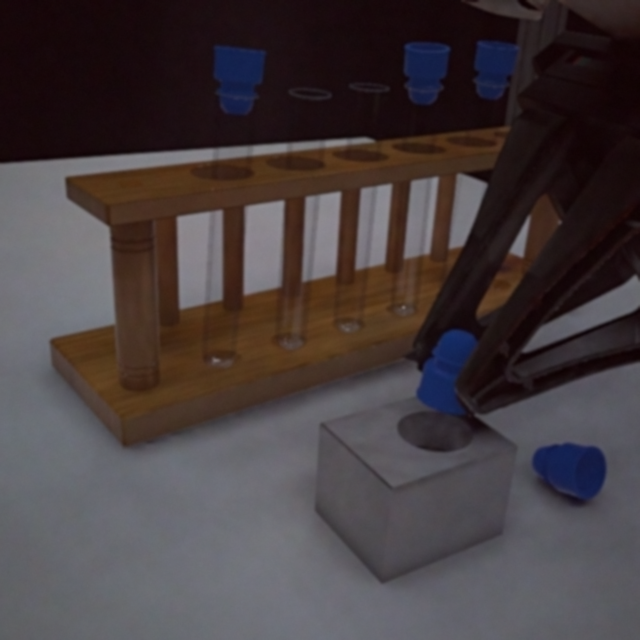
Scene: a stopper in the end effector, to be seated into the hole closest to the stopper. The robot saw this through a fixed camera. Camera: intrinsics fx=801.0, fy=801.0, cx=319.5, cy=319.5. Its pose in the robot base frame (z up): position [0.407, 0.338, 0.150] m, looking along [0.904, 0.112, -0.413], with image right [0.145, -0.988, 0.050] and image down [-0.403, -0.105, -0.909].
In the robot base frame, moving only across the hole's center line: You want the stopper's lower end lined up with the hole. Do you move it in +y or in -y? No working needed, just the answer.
+y

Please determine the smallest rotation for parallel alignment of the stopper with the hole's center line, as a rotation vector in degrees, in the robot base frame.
[-7, -4, 0]

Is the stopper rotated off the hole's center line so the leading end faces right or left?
left

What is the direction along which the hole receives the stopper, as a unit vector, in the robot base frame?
[0.00, 0.00, -1.00]

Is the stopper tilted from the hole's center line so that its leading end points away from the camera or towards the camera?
towards

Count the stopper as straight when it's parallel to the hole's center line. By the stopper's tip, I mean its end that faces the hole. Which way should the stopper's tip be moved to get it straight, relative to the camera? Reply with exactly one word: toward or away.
away

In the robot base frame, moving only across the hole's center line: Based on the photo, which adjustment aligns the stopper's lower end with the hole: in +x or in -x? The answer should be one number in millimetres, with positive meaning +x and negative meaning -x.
-4.8

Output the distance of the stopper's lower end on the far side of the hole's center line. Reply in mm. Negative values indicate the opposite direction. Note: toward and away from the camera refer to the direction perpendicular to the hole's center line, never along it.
+4.9
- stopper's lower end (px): [444, 399]
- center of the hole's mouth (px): [434, 430]
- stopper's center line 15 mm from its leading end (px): [457, 351]
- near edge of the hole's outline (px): [432, 451]
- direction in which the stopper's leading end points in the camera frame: [-0.18, 0.92, 0.35]
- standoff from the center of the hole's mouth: 7.4 mm
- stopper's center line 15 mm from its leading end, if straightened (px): [450, 352]
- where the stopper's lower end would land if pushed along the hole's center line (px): [441, 422]
